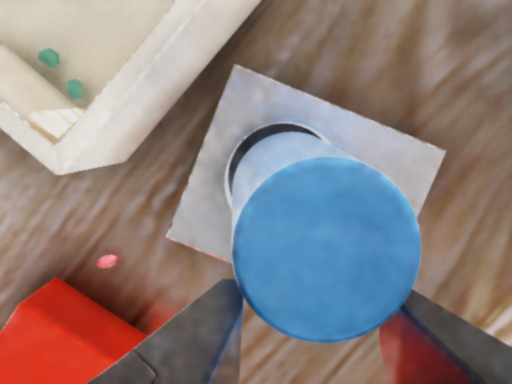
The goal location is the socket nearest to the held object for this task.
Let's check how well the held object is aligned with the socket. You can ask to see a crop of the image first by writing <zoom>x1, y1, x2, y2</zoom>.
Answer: <zoom>150, 40, 410, 300</zoom>
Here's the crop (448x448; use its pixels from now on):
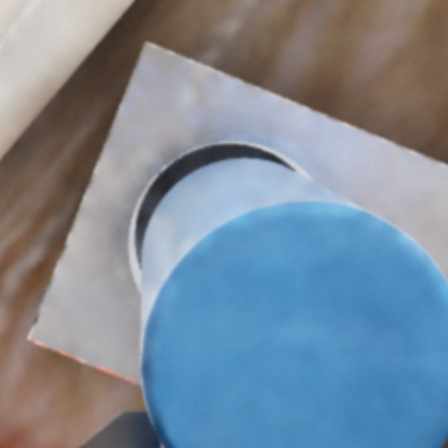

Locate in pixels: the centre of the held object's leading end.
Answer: (243, 259)

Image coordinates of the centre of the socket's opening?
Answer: (231, 245)

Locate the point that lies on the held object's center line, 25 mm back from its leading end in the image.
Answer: (263, 291)

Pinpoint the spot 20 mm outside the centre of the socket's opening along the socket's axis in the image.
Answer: (236, 258)

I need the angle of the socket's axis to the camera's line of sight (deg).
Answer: 5

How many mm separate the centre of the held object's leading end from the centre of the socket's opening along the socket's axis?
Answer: Unclear when looking along the axis: about 0 to 16 mm. A side view would help.

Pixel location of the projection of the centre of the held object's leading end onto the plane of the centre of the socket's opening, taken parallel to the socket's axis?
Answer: (242, 258)

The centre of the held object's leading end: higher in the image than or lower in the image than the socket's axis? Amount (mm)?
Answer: 1.8 mm lower

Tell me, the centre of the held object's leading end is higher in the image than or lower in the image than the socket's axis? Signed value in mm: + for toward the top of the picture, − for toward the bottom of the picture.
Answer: -1.8

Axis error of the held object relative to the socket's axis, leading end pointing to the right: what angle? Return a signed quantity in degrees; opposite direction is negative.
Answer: -3

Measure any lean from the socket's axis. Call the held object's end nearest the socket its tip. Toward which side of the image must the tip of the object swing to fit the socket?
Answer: Right

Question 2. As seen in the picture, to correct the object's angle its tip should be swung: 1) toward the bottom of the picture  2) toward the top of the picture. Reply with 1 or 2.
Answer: 1

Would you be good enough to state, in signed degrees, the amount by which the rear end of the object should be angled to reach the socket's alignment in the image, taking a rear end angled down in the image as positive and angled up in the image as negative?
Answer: -4°
